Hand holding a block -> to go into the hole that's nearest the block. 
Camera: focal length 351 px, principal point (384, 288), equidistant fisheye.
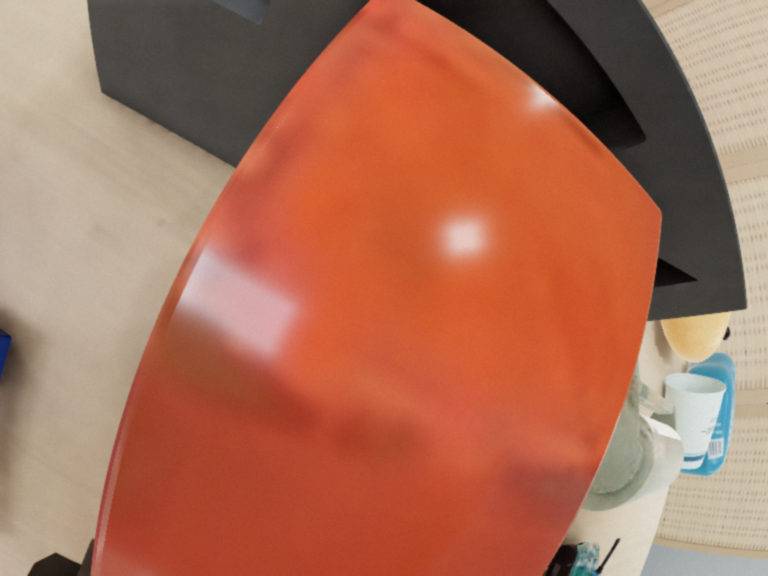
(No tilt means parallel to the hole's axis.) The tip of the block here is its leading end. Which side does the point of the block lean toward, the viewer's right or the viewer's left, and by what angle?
The viewer's right, 6°
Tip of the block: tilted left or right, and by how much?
Right by 6°
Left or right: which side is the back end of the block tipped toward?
Left
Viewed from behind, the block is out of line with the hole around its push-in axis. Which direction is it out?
Counterclockwise
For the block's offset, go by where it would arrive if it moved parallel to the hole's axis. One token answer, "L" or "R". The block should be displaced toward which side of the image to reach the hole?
R
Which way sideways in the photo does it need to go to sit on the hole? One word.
right
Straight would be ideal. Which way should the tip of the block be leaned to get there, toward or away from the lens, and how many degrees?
Away from the lens, 8°
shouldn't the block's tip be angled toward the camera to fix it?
no
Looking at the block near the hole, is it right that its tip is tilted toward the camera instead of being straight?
Yes
